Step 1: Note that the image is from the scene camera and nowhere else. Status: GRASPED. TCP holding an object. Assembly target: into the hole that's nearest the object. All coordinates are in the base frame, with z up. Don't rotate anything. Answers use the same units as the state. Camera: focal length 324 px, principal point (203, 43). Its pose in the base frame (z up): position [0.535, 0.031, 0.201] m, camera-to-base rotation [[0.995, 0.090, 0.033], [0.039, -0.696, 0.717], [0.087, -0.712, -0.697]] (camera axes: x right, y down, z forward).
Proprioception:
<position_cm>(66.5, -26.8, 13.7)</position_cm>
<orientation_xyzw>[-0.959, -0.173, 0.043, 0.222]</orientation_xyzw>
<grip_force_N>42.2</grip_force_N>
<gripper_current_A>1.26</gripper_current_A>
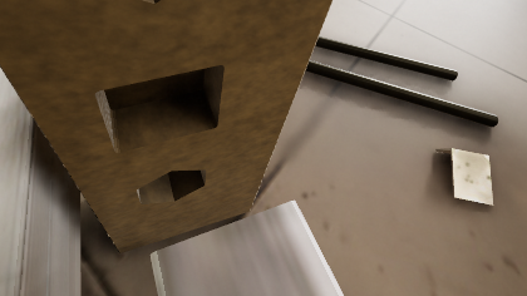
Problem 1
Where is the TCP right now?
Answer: (66.5, -26.8, 13.7)

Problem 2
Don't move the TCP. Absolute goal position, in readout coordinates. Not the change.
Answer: (66.5, -26.8, 13.7)
